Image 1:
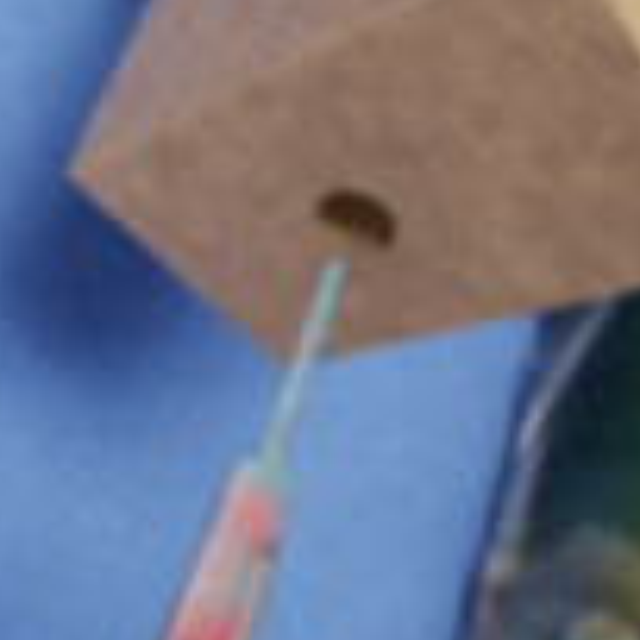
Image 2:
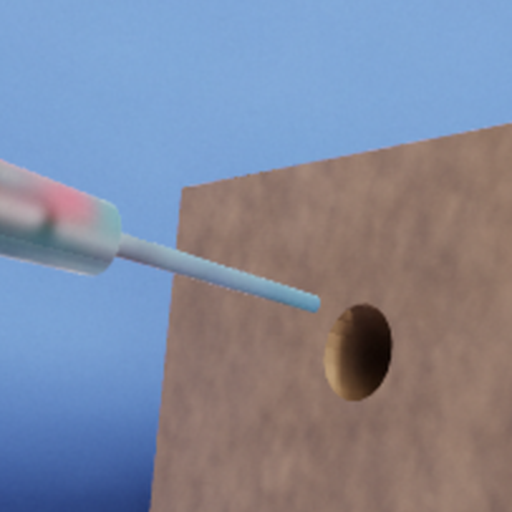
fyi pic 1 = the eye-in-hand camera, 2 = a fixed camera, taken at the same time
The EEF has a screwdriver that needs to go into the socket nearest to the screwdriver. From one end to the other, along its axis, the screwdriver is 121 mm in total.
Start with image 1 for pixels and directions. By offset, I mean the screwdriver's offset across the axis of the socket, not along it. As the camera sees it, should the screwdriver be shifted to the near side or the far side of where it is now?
the far side
